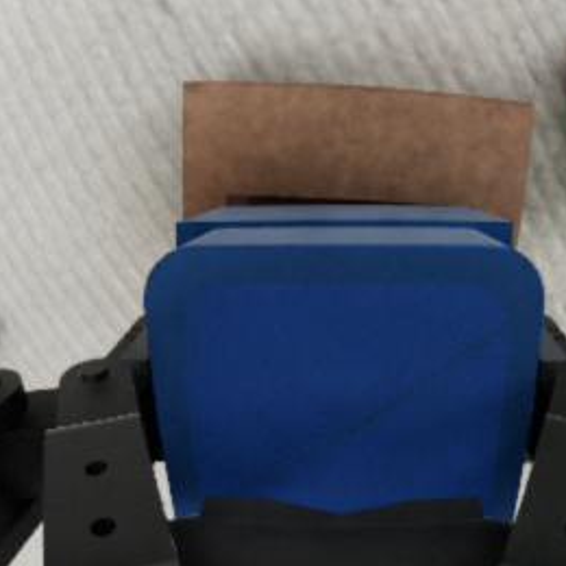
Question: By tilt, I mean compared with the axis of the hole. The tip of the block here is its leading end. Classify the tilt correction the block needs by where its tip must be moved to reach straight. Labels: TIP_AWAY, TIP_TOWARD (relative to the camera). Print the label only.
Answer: TIP_TOWARD
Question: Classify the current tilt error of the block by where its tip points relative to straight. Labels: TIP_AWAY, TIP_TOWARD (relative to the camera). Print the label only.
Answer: TIP_AWAY
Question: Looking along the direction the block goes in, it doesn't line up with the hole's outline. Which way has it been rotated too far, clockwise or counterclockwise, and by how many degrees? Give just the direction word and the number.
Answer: counterclockwise 3
